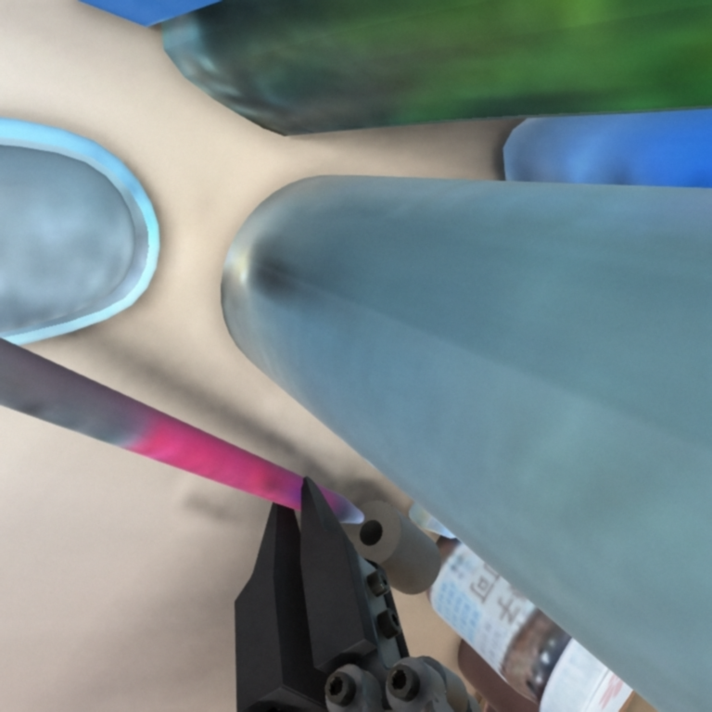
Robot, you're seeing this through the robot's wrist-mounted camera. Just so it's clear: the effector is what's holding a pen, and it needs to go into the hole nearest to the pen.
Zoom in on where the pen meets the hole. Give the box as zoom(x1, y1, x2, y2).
zoom(310, 470, 410, 570)
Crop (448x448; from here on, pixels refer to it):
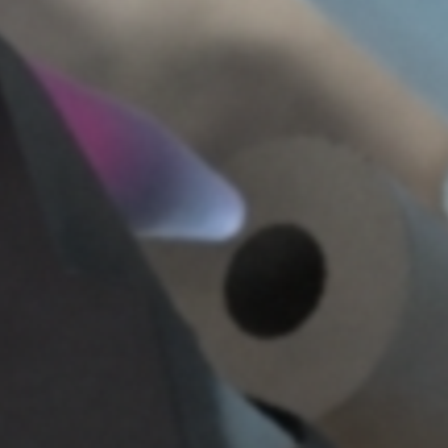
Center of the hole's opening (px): x=274, y=280
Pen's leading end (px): x=221, y=212
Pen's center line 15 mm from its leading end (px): x=141, y=180
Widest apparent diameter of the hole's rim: 119 px
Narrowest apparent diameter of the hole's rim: 97 px
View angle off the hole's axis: 34°
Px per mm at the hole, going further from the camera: 9.7
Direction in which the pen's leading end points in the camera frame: [0.42, 0.42, 0.80]
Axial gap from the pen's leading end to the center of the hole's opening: 12 mm
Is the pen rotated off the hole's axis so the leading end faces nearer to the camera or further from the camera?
Further
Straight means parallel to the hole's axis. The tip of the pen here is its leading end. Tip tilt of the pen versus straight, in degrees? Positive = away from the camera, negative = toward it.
+10°
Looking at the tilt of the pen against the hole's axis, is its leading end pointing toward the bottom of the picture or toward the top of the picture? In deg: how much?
Up, 6°
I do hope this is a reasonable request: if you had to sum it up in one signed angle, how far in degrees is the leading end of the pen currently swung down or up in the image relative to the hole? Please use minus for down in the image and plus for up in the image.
+6°
